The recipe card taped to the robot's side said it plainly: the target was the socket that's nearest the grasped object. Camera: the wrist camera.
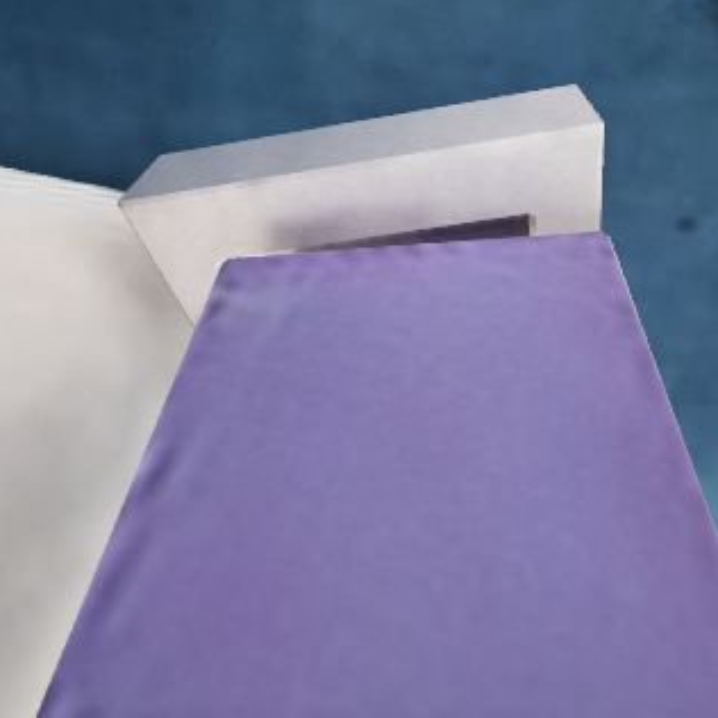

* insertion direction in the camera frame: [-0.01, -0.60, 0.80]
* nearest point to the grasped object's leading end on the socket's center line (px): (401, 387)
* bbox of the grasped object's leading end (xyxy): [225, 226, 608, 440]

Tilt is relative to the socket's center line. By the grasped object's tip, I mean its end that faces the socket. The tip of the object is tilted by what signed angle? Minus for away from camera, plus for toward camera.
+7.0°

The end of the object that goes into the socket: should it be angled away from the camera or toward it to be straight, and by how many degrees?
Away from the camera, 7.0°
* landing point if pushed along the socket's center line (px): (429, 326)

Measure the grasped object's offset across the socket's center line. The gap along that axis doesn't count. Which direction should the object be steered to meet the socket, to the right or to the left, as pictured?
It should be steered to the left.

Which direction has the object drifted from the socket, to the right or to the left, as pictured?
It has drifted to the right.
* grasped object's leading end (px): (429, 358)

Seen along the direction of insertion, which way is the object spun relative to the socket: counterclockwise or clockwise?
It's spun clockwise.
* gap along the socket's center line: 10.5 mm
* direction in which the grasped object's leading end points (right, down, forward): [0.00, -0.69, 0.72]
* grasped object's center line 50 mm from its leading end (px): (429, 616)

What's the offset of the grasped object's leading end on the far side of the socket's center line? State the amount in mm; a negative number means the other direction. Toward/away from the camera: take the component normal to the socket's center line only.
-10.2

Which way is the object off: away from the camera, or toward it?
toward
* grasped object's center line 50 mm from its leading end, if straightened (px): (434, 603)
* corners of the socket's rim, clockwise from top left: (211, 260), (536, 212), (547, 426), (312, 452)
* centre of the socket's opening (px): (403, 355)
